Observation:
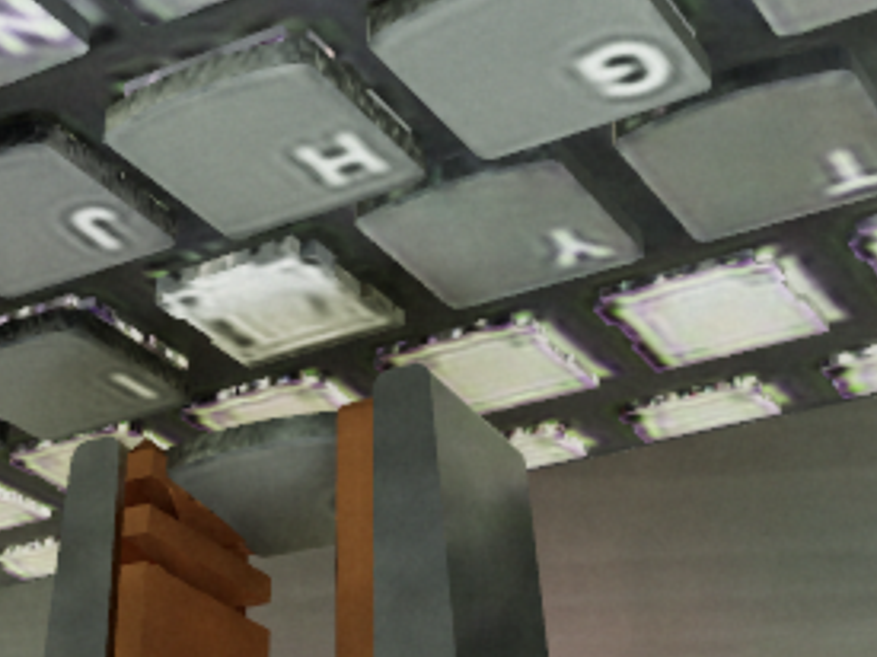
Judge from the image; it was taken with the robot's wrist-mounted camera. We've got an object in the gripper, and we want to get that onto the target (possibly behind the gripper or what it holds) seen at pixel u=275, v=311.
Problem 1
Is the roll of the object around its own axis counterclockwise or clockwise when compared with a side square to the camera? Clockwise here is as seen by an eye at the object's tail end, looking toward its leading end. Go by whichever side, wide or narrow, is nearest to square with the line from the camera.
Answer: Counterclockwise

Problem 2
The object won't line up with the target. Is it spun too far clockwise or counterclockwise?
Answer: It's spun 5° too far clockwise.

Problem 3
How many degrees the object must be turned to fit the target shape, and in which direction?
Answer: 5° counterclockwise

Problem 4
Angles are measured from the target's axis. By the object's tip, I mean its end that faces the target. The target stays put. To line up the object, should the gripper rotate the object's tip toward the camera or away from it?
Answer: Rotate the tip 4° toward the camera.

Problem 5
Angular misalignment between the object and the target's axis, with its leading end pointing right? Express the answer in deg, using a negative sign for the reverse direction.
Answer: 1

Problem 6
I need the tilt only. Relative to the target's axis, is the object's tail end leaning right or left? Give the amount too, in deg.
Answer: Left, 1°

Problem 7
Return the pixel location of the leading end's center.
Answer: (303, 472)

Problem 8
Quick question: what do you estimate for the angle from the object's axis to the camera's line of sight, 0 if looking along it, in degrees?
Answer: 63°

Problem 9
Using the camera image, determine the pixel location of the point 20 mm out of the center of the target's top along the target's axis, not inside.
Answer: (264, 571)

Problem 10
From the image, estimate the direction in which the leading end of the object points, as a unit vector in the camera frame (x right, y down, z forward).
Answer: [0.04, -0.84, 0.54]

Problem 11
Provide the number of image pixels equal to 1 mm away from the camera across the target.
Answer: 6.6

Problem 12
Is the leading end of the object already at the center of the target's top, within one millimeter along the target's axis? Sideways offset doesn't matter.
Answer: No

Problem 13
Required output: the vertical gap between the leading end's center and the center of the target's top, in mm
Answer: 12.8 mm

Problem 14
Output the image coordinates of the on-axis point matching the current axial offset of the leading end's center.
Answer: (269, 473)

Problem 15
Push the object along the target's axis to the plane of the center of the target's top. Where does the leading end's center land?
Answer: (308, 310)

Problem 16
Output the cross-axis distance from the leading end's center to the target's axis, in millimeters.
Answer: 2.4 mm
